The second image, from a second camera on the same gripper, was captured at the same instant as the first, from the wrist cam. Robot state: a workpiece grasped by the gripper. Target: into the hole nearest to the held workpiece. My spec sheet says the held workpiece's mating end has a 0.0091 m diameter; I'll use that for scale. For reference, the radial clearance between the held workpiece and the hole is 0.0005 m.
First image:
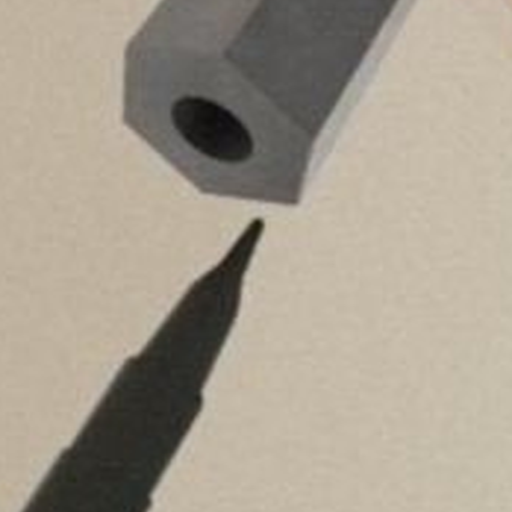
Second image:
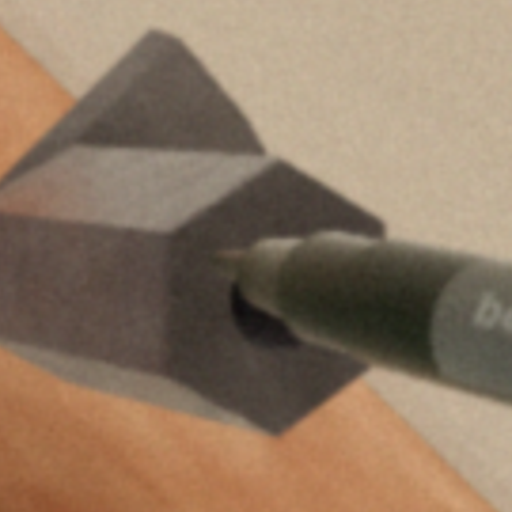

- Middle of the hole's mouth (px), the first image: (211, 130)
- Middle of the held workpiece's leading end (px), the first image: (262, 216)
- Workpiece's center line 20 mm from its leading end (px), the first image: (176, 361)
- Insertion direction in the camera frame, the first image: [0.49, -0.64, 0.59]
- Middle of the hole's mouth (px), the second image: (281, 297)
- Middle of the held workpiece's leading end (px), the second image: (212, 259)
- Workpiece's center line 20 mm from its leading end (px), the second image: (310, 283)
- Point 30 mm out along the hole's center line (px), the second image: (444, 323)
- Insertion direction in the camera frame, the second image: [-0.61, 0.04, 0.79]
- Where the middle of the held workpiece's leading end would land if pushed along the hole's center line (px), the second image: (192, 256)
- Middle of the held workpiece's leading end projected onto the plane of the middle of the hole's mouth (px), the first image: (280, 187)
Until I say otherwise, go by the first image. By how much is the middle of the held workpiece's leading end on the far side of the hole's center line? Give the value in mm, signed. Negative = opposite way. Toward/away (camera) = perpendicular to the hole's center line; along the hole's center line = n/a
+2
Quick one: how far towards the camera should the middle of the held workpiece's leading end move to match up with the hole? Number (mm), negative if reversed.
+2
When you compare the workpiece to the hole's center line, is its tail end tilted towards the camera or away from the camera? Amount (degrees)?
2 degrees towards
